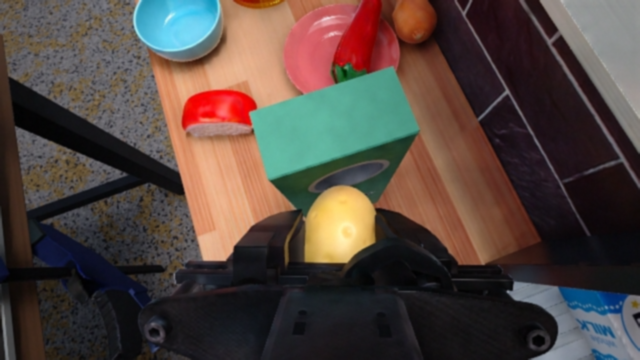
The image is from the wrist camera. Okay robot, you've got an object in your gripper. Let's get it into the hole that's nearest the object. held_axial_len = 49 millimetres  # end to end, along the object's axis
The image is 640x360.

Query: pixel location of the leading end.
(344, 186)

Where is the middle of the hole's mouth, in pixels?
(349, 177)

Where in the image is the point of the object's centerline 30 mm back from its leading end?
(339, 256)

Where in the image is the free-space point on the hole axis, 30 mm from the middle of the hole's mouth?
(371, 243)

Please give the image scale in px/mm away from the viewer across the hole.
0.5

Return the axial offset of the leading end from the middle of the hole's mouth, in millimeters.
3 mm

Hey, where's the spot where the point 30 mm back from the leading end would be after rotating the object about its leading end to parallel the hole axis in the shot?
(366, 253)

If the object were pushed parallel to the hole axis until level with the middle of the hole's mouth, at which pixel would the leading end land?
(342, 179)

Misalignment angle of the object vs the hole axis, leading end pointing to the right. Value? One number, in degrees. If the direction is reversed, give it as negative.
21.6
